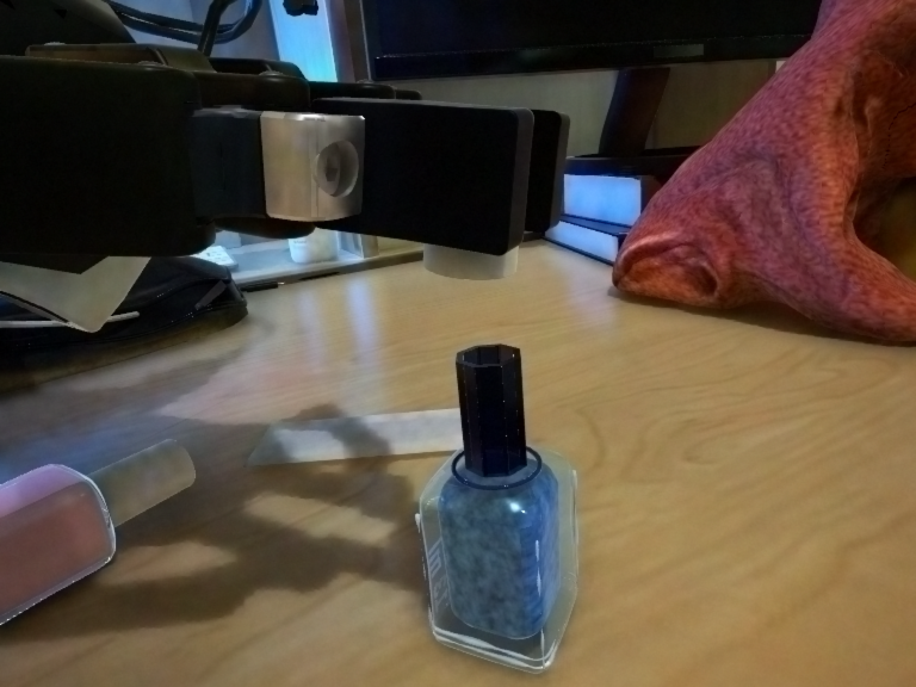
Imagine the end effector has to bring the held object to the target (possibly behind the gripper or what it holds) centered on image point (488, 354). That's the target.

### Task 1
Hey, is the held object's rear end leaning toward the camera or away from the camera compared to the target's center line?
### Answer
Toward

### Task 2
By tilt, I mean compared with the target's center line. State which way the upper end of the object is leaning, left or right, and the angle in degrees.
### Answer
Right, 8 degrees

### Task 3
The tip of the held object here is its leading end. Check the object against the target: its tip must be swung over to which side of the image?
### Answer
Right

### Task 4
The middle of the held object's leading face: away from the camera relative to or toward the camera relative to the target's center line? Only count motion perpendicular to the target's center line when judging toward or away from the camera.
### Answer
Away
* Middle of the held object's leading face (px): [469, 267]
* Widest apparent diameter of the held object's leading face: 93 px
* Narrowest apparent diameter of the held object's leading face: 25 px
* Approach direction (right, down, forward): [0.09, 0.95, 0.31]
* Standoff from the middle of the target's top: 17 mm
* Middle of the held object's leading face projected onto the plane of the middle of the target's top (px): [476, 353]
